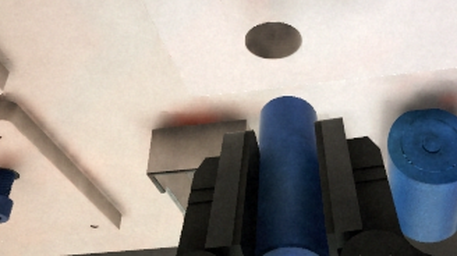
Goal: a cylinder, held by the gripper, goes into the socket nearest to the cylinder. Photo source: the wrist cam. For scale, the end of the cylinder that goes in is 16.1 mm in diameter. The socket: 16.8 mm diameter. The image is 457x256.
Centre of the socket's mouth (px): [273, 41]
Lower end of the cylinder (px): [288, 117]
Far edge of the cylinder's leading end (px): [288, 140]
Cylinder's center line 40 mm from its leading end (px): [290, 234]
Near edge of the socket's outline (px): [272, 22]
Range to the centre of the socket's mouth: 17.0 cm
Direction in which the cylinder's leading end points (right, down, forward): [0.01, -0.54, 0.84]
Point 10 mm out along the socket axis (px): [273, 68]
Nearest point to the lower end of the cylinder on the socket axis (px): [274, 108]
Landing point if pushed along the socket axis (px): [286, 51]

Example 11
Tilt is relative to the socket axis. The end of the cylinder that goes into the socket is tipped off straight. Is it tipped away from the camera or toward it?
away

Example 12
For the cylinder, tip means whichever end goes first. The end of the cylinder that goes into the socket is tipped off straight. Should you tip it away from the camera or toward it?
toward

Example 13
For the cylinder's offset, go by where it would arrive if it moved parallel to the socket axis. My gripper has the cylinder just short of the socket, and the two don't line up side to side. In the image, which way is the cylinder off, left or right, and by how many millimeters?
Right, 3.7 mm

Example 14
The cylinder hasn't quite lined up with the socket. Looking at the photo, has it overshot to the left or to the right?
It has overshot to the right.

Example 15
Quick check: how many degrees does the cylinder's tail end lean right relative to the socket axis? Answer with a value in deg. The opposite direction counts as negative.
-1

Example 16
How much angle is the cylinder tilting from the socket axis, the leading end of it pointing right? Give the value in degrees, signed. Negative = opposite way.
1

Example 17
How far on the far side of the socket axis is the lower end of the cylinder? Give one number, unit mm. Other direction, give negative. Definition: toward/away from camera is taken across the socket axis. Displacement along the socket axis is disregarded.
5.0

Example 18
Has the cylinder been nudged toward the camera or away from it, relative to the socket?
Away from it
